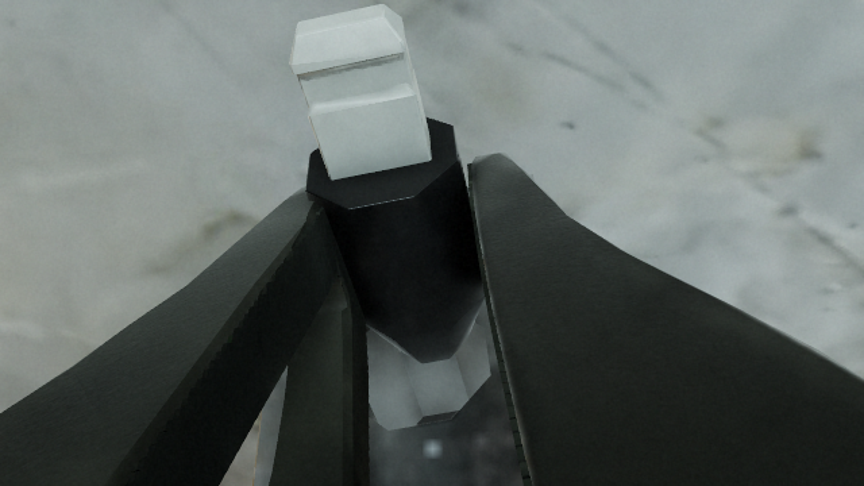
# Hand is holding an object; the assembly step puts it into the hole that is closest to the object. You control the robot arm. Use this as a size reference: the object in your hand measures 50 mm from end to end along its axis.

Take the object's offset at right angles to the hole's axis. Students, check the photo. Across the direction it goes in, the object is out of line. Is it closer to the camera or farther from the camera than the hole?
Farther
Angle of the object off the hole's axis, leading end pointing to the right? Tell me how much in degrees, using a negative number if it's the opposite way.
-0.9
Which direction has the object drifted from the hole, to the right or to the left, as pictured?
It has drifted to the right.
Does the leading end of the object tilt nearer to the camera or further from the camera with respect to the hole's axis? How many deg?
2.5° nearer
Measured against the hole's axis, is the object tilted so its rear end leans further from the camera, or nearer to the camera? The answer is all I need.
Further
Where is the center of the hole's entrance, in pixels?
(415, 363)
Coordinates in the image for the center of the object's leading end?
(434, 338)
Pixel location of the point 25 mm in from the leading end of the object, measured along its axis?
(395, 205)
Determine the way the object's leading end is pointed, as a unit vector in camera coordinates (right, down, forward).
[0.20, 0.74, 0.65]
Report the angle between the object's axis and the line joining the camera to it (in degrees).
43.0
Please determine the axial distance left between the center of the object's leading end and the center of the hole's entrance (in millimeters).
1
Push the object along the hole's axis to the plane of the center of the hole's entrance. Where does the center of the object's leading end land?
(436, 344)
